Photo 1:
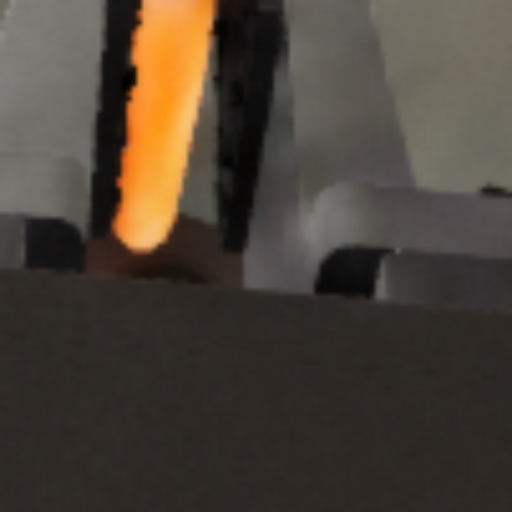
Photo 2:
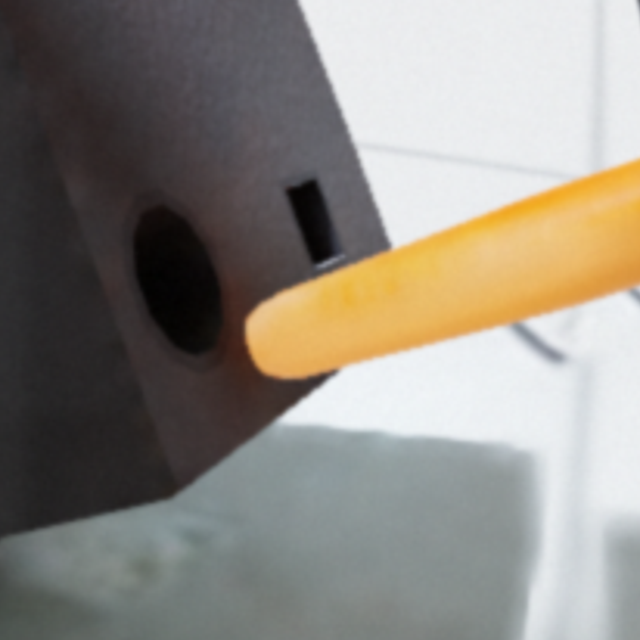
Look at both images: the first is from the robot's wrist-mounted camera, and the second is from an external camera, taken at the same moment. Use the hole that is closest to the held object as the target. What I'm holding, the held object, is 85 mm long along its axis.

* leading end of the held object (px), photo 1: [140, 234]
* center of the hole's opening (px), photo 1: [170, 305]
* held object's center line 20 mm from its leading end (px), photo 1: [156, 109]
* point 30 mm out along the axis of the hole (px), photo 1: [221, 122]
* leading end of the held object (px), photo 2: [260, 344]
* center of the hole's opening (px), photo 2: [180, 279]
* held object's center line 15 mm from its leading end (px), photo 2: [433, 289]
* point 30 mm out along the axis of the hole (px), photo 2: [551, 148]
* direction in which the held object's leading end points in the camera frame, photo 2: [-0.84, 0.29, 0.46]
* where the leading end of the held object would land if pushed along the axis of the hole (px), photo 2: [245, 349]
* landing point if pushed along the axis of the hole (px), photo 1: [138, 242]
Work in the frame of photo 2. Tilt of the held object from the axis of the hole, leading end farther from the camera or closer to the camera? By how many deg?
4 degrees closer
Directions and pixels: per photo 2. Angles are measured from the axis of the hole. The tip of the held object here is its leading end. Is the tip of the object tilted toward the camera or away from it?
toward
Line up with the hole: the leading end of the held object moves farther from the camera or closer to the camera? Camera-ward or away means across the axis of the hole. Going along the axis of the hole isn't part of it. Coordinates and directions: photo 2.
closer
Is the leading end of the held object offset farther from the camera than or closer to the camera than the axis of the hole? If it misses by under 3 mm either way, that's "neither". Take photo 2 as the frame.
farther
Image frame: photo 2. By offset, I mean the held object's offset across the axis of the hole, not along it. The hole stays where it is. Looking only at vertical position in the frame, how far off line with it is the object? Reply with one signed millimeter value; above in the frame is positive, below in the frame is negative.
-7 mm
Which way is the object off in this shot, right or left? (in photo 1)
It's off to the left.
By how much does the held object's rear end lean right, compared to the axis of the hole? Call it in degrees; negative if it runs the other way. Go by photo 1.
-4
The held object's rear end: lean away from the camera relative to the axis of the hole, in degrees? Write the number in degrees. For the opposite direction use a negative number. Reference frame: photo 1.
1
